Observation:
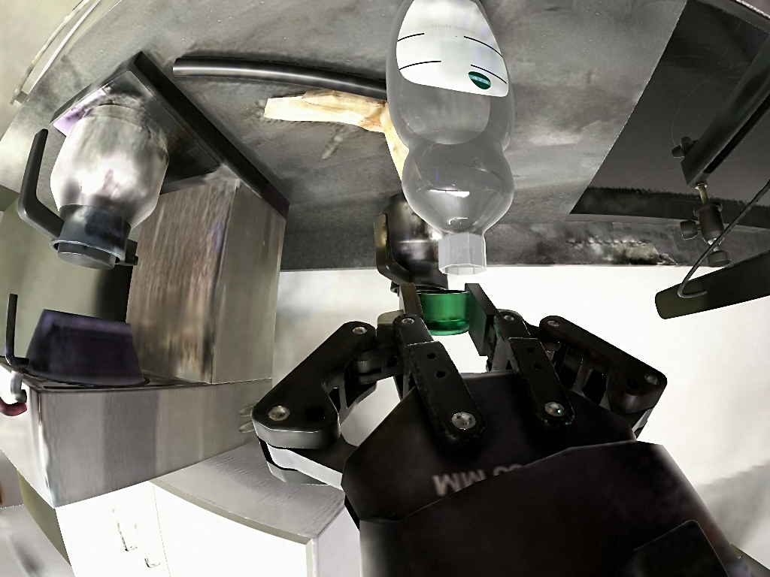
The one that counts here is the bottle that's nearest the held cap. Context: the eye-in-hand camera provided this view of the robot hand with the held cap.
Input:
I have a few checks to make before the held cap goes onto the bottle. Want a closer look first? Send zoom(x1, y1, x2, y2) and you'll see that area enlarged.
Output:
zoom(370, 180, 540, 350)
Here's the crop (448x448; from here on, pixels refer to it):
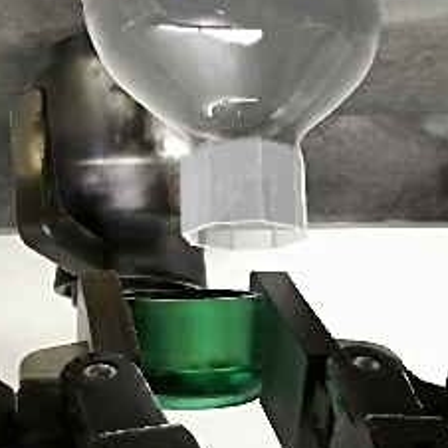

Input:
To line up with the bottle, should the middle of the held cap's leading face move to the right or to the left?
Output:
right

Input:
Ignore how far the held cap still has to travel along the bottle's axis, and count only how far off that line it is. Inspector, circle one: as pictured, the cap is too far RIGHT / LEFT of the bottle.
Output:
Left

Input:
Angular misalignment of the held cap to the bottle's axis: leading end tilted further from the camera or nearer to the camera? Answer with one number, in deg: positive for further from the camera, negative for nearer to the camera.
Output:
-14
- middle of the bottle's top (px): [245, 237]
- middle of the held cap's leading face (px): [186, 293]
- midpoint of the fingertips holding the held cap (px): [180, 317]
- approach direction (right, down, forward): [0.04, -0.98, 0.19]
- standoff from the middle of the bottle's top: 11.2 mm
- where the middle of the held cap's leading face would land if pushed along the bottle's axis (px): [186, 237]
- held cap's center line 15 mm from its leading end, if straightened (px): [185, 371]
